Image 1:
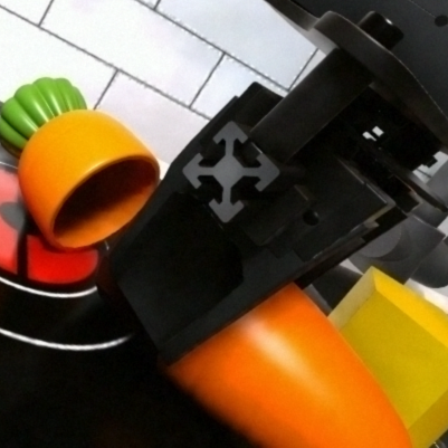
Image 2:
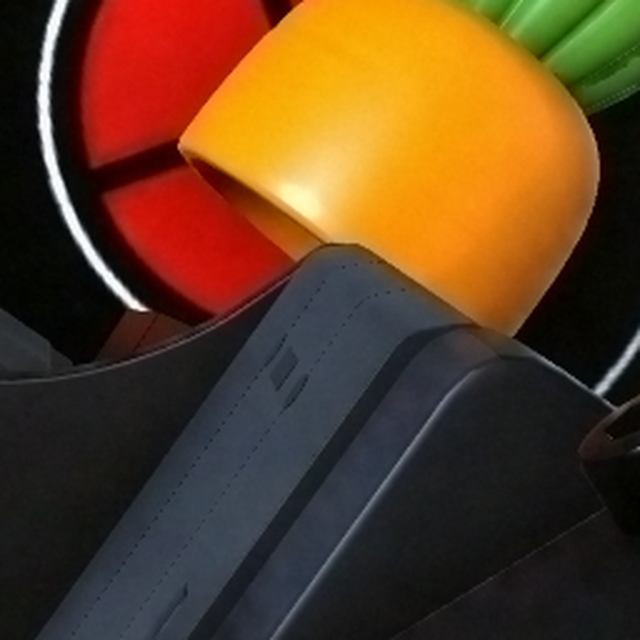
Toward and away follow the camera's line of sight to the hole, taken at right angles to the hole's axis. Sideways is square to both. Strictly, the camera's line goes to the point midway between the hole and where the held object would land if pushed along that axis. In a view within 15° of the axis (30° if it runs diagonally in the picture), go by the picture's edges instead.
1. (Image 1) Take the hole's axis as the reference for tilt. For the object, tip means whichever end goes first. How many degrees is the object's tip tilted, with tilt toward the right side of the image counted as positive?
-11°
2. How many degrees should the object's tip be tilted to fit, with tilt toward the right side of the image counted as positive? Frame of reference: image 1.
11°
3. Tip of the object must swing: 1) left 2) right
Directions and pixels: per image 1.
2
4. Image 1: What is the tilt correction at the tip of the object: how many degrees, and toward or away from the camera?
2° toward the camera
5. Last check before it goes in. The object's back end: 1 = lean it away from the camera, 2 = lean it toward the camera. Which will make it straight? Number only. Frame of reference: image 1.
1
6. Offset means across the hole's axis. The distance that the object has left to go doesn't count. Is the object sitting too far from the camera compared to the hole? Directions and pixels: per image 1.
Yes
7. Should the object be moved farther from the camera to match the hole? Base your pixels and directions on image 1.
No
